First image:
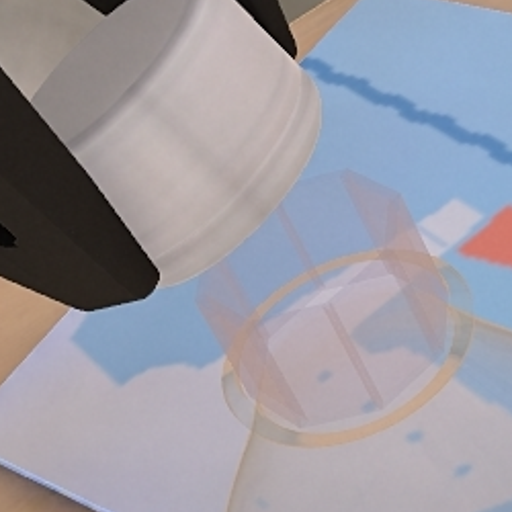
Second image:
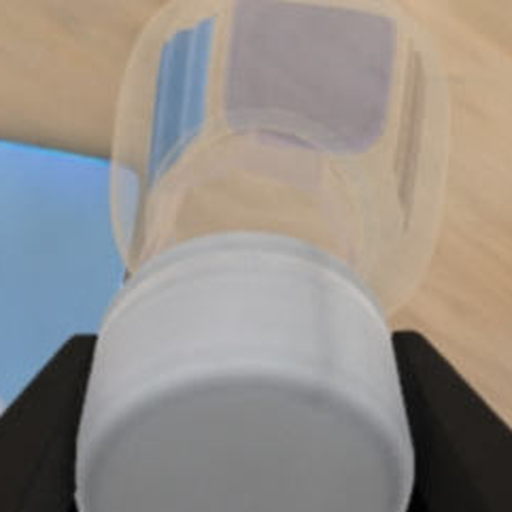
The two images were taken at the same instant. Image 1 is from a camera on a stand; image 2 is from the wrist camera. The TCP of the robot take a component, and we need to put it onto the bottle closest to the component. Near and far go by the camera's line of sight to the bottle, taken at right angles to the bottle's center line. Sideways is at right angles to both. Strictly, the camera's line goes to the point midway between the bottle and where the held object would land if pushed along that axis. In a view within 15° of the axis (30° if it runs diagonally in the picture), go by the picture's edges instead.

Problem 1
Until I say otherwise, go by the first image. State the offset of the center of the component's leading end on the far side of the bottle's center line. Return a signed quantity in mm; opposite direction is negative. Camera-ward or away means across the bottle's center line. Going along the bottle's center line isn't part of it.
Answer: 3.6
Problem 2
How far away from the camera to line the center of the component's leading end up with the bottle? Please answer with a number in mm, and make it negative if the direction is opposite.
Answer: -3.6
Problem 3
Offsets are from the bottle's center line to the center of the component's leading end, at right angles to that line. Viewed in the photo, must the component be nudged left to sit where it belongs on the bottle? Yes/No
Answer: No
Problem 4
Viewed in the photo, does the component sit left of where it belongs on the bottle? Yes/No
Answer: Yes
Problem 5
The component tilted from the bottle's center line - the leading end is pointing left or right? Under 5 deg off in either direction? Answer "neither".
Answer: Right
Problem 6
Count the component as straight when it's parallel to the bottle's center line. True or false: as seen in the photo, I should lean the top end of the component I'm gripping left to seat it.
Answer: False
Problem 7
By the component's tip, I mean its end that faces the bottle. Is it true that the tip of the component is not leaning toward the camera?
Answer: No
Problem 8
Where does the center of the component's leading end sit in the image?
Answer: (229,191)
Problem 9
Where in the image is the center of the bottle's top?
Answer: (297,246)
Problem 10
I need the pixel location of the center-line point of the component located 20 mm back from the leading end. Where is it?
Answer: (110,78)
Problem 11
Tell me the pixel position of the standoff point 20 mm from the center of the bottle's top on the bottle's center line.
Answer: (230,120)
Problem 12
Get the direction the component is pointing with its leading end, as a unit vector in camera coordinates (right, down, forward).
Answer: [0.64, 0.66, 0.39]
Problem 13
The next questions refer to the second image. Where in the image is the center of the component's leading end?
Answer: (244,337)
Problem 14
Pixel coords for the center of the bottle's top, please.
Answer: (246,265)
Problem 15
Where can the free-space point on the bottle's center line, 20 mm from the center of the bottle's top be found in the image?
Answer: (227,328)
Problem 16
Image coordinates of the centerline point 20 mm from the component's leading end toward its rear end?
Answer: (243,486)
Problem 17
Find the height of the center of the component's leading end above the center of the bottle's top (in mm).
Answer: 9.1 mm
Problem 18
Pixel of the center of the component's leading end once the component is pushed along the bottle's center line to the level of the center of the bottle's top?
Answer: (251,307)
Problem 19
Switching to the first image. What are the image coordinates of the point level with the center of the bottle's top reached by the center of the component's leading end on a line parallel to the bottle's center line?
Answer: (259,247)
